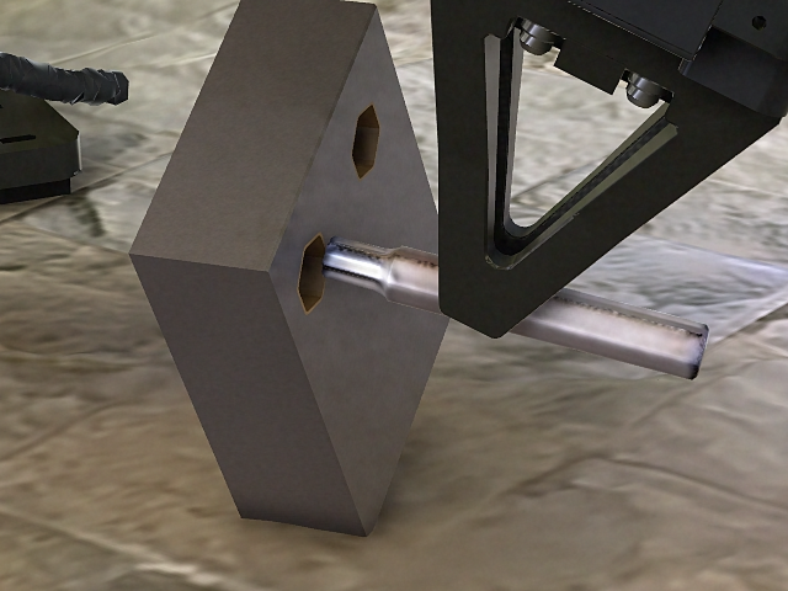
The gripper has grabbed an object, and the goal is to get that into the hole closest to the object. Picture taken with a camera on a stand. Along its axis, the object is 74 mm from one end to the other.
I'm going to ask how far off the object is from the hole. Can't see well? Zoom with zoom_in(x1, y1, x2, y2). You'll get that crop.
zoom_in(290, 150, 500, 360)
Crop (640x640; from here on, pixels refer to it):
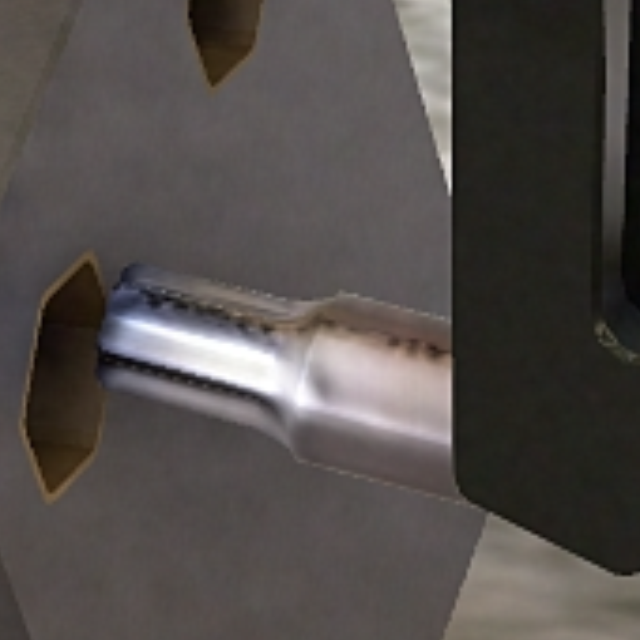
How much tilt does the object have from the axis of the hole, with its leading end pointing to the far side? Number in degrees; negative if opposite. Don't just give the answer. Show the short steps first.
If it were straight, the object would be seen about 69° from end-on
It's seen about 81° from end-on
Its back end leans 81 - 69 = 12° to the far side, so its leading end points to the near side
Answer: -12
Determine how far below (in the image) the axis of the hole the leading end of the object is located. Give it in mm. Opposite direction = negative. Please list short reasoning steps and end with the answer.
Leading end at (110, 322), hole at (69, 376)
Gap along the axis ≈ 1.0 mm
Pushed straight in, it lands at (95, 320)
Its miss has a component of 59.3 px toward the top of the picture
Scale that way ≈ 15.98 px/mm
Offset = 59.3 / 15.98 = 3.7 mm
Answer: -3.7
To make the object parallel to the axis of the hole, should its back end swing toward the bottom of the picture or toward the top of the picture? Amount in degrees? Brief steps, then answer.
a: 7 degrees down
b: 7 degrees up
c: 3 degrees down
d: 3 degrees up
Leading end at (110, 322)
20 mm back along its center line: (416, 401)
If it were straight, that would be at (409, 360)
The difference has a component of 39.6 px toward the bottom of the picture
At about 16.08 px/mm, that's 39.6 / 16.08 = 2.5 mm
Its back end leans asin(2.5 / 20) = 7° that way, so its leading end points toward the top of the picture
Answer: b
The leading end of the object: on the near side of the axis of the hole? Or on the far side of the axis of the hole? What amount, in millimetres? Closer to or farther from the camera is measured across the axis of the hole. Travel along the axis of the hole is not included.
3.1 mm to the far side
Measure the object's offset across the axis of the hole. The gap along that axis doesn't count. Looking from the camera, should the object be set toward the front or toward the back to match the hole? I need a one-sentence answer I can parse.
It should be set toward the front.
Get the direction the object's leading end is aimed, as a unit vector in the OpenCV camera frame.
[-0.96, -0.25, 0.14]
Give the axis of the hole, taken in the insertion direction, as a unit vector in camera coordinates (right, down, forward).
[-0.93, -0.12, 0.33]
